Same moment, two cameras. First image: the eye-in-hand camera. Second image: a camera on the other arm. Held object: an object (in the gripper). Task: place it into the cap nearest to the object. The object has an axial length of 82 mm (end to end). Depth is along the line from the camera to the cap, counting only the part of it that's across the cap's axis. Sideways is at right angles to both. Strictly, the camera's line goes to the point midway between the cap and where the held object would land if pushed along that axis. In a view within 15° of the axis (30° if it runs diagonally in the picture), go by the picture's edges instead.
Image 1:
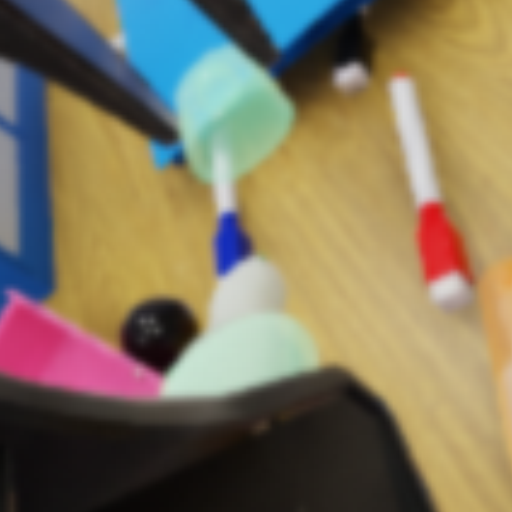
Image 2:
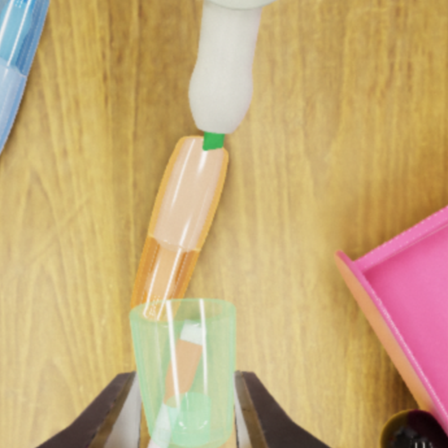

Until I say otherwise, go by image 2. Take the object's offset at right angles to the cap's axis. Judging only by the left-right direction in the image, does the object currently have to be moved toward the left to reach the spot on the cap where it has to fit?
Yes
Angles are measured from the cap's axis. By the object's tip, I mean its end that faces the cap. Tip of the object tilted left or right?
Left
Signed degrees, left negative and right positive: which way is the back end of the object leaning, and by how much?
+9.7°
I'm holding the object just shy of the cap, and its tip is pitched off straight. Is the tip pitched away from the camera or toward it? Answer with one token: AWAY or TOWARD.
AWAY
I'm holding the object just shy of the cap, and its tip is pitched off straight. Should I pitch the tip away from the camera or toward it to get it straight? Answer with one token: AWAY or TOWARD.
TOWARD
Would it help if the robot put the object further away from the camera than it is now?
No
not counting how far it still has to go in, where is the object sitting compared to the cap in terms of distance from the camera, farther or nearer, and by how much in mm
farther, 3 mm
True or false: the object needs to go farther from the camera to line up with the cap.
False
